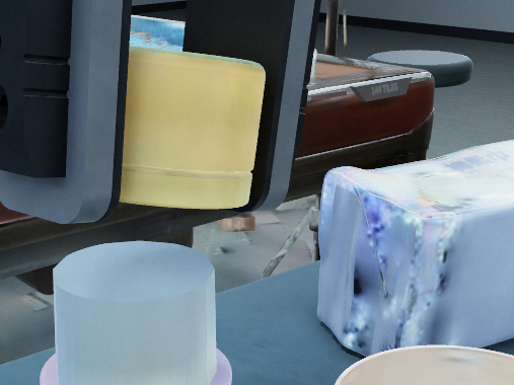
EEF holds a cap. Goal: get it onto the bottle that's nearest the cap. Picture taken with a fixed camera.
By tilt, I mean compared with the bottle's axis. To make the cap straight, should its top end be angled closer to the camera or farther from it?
It should be angled closer to the camera.
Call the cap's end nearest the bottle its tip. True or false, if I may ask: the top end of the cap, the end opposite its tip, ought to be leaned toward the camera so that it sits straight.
True
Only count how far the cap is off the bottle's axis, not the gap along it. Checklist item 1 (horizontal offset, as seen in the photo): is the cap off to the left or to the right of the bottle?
Right
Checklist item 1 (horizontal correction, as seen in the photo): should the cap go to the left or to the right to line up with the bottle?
Left
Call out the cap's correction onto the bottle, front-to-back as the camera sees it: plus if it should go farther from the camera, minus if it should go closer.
-1.7 mm
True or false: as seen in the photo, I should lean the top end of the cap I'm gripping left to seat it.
True
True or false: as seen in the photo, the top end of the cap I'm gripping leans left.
False
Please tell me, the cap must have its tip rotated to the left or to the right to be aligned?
To the right.
